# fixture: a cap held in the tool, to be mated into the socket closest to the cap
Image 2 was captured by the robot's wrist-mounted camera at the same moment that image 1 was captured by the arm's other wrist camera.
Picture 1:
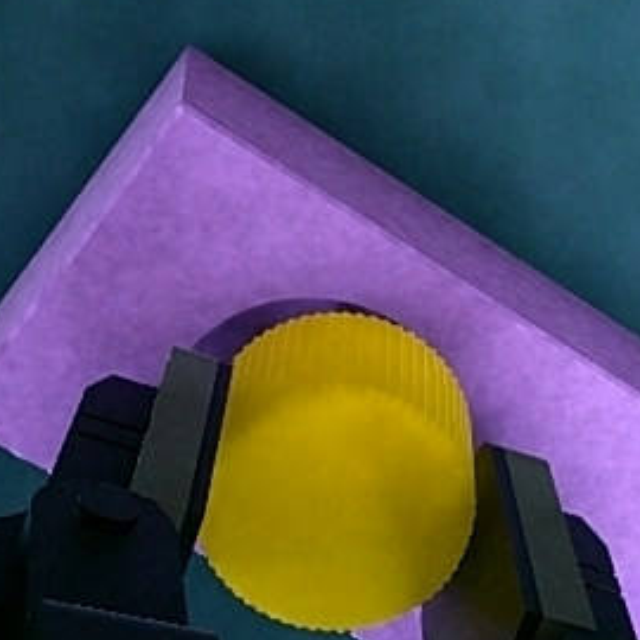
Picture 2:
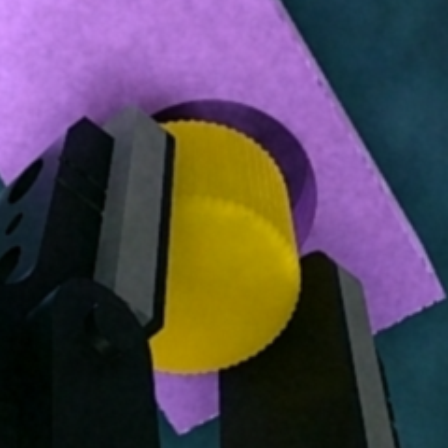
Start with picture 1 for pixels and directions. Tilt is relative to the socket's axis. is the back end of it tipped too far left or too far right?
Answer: left
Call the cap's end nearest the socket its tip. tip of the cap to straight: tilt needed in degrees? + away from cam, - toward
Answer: -8°
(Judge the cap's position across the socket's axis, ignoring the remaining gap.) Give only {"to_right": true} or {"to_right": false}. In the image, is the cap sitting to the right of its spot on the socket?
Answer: {"to_right": true}
